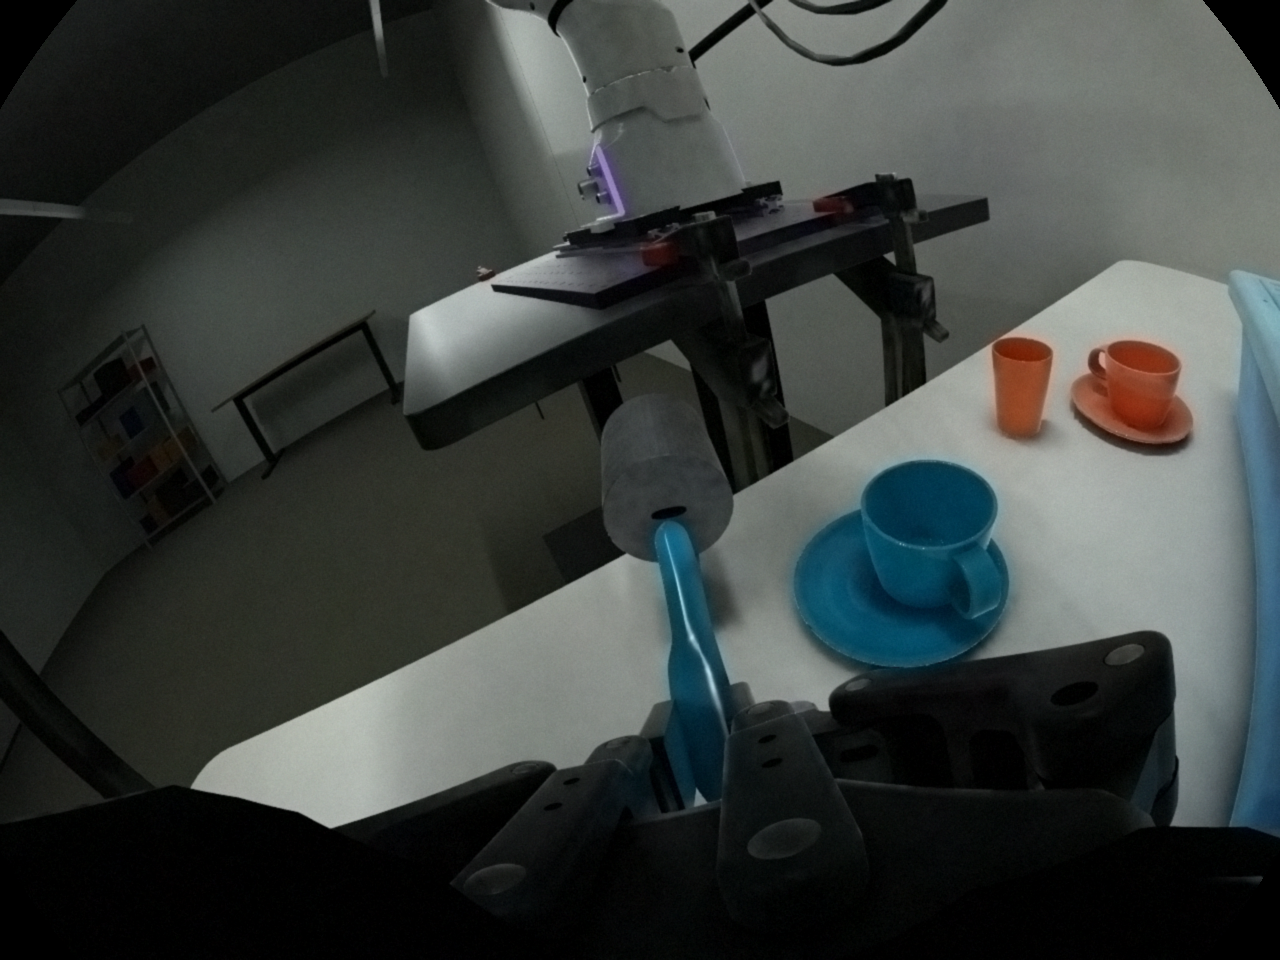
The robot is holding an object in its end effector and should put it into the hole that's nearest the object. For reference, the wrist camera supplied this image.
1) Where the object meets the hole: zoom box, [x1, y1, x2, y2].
[580, 500, 740, 660]
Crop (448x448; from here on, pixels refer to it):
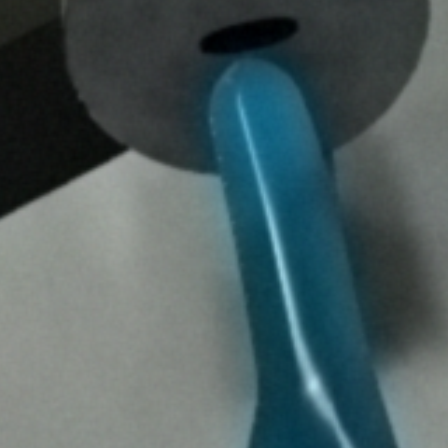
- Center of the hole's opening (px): (249, 36)
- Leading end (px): (245, 63)
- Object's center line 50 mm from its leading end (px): (325, 419)
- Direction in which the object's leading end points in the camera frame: [-0.13, -0.67, 0.73]
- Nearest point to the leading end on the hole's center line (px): (256, 73)
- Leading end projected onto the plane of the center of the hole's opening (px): (237, 26)

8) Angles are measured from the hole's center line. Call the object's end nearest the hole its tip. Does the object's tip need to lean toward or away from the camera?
It needs to lean away from the camera.

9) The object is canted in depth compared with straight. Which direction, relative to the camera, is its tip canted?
Toward the camera

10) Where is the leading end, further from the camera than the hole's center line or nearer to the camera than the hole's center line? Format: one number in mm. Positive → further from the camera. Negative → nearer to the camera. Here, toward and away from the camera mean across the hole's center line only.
-2

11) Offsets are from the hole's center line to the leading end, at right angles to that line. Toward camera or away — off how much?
2 mm toward the camera.

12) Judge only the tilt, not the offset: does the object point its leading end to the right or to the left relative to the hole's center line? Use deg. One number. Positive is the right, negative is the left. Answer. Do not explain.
-1

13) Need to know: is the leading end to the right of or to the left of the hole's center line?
Left
